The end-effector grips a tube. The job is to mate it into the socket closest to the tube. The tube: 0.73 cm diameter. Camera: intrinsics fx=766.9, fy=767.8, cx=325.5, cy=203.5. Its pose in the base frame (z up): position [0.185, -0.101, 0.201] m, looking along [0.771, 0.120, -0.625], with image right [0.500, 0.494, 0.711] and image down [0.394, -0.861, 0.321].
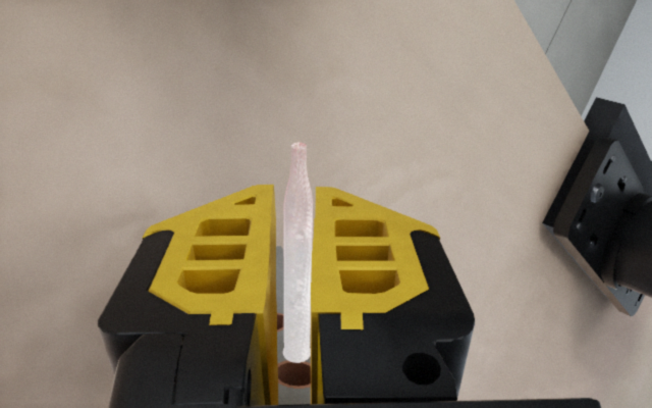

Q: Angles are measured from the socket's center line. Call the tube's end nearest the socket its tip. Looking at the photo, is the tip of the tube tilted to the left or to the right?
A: To the right.
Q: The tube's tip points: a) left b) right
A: b
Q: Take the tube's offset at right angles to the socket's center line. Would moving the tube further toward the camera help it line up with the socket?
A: Yes
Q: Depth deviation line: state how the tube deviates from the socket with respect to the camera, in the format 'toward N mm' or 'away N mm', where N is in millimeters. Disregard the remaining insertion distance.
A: away 2 mm
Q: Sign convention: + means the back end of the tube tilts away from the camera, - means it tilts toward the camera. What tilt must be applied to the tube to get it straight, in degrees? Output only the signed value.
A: +11.1
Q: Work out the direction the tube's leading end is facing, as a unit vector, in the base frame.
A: [0.73, -0.68, -0.09]
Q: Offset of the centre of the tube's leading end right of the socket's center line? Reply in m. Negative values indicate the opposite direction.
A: 0.000
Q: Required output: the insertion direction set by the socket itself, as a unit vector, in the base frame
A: [0.60, -0.80, 0.00]
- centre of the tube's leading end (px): (296, 352)
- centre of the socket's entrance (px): (296, 373)
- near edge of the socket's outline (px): (295, 386)
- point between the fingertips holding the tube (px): (295, 207)
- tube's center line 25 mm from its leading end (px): (297, 278)
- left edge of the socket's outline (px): (275, 371)
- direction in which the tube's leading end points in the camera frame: [-0.03, 0.84, 0.54]
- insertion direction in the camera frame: [-0.10, 0.93, 0.37]
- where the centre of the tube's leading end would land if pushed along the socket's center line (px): (295, 369)
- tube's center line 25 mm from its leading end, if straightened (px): (305, 268)
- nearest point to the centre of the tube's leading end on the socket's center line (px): (297, 357)
